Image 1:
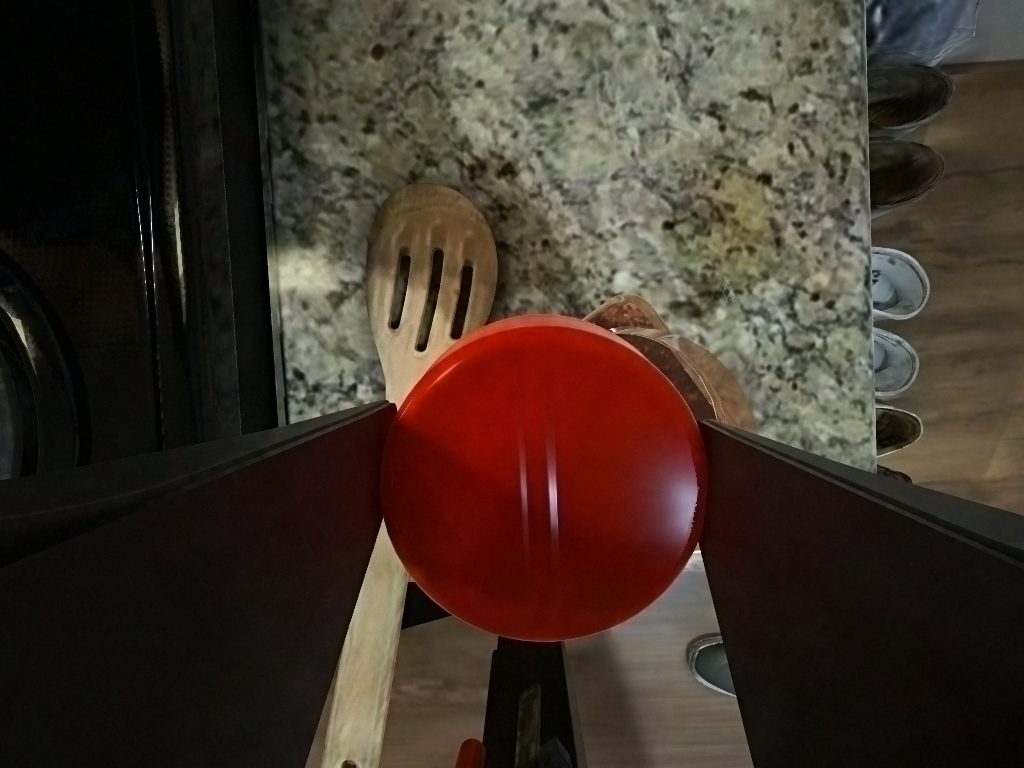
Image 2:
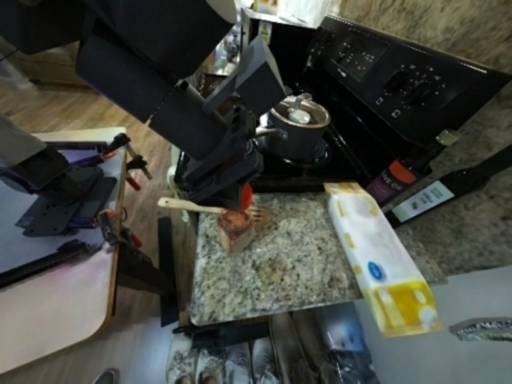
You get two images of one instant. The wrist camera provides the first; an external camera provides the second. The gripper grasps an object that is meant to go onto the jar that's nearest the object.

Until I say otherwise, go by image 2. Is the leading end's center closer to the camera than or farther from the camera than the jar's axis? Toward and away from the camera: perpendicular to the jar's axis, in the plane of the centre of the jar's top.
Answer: farther
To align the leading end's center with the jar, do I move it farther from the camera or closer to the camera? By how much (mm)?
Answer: 20.8 mm closer
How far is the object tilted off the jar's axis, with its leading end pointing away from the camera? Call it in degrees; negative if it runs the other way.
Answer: 1
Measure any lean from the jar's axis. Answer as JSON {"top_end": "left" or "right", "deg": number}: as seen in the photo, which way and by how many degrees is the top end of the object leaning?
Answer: {"top_end": "left", "deg": 8}
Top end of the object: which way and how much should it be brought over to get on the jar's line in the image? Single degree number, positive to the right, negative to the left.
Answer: 8°
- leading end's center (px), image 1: (540, 454)
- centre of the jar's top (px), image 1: (638, 449)
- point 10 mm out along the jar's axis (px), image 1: (648, 457)
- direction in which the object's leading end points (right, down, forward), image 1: [0.02, -0.18, 0.98]
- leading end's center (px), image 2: (236, 198)
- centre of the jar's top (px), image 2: (236, 210)
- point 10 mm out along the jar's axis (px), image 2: (236, 207)
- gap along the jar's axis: 4.8 mm
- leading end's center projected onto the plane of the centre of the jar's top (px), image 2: (236, 200)
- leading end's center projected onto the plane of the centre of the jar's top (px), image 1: (539, 451)
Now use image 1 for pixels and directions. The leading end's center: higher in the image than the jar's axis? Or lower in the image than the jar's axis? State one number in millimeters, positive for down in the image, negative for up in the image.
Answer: 0.5
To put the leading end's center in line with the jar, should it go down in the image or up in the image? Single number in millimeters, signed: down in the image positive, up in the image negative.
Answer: -0.5
